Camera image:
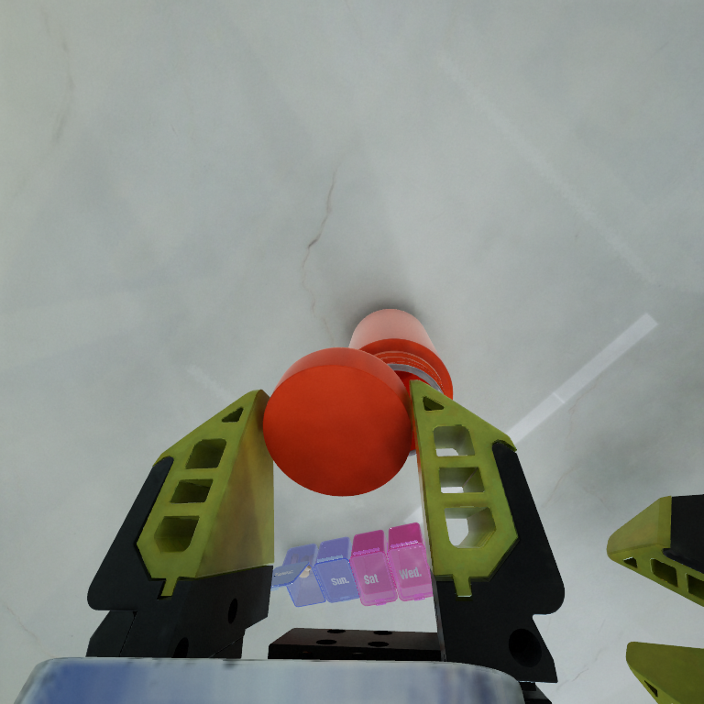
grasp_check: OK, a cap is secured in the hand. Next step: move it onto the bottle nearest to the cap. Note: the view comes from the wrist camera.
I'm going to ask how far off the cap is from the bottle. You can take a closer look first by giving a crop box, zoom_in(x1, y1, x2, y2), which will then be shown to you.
zoom_in(170, 260, 510, 600)
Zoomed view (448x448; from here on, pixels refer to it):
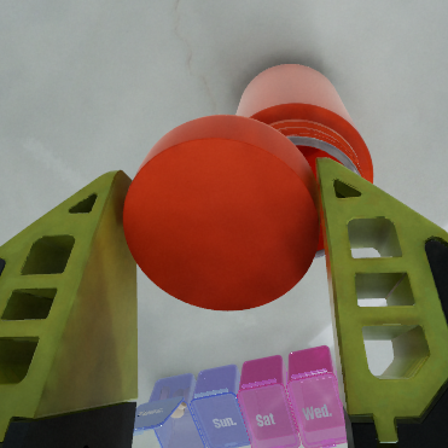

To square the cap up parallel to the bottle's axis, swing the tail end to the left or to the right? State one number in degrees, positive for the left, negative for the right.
-1

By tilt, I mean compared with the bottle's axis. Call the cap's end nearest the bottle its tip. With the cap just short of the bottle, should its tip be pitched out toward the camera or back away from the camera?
Back away from the camera

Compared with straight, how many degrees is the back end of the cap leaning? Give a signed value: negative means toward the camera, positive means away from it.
+3°

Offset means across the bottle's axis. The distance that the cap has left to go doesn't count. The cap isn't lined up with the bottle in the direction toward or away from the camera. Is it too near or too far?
Too near

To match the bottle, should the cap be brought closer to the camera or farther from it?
Farther
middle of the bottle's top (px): (296, 201)
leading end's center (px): (227, 196)
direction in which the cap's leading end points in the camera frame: [0.10, -0.33, 0.94]
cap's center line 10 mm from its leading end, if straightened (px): (224, 211)
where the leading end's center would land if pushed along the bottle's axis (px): (230, 184)
